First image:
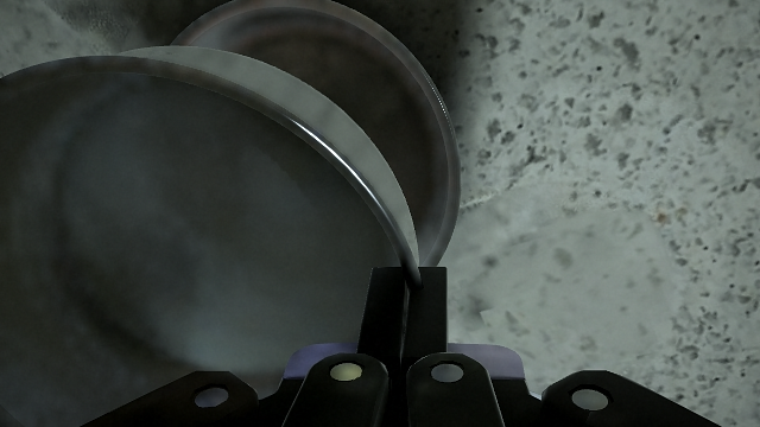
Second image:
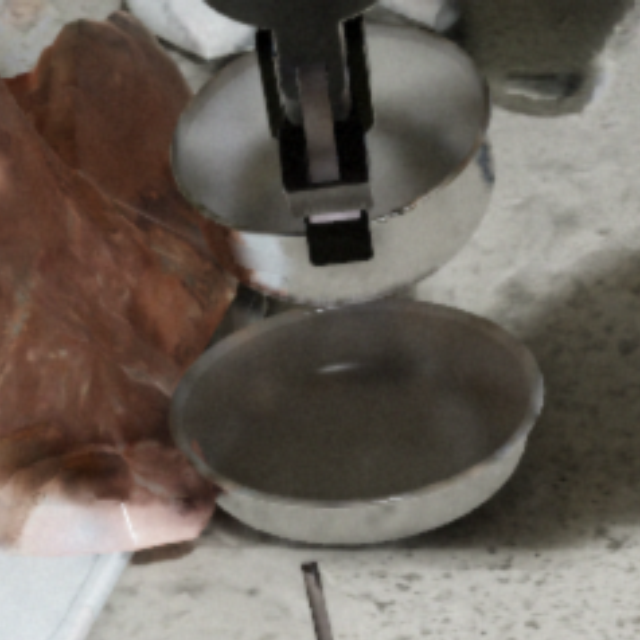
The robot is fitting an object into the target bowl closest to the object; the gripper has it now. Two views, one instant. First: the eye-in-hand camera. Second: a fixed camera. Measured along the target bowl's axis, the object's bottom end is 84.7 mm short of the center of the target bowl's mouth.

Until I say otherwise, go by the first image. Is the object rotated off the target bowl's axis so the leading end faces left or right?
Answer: Left
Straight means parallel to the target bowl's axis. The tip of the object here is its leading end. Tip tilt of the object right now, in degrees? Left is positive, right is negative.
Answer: +9°
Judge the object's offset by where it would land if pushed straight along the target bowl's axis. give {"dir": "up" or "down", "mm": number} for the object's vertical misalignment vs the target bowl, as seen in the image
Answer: {"dir": "up", "mm": 7}
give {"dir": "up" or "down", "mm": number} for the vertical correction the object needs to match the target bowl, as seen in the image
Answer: {"dir": "down", "mm": 7}
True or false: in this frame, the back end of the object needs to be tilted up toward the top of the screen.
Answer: True
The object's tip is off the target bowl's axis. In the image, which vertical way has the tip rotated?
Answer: Up
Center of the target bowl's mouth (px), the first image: [288, 174]
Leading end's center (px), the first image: [224, 235]
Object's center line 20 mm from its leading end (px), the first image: [196, 274]
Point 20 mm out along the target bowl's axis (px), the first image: [266, 189]
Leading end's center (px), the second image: [355, 219]
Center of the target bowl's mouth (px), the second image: [355, 397]
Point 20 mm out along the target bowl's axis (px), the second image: [350, 350]
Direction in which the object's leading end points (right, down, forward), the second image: [0.17, 0.70, 0.69]
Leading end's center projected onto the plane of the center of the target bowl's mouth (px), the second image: [376, 424]
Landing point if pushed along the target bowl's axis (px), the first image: [331, 159]
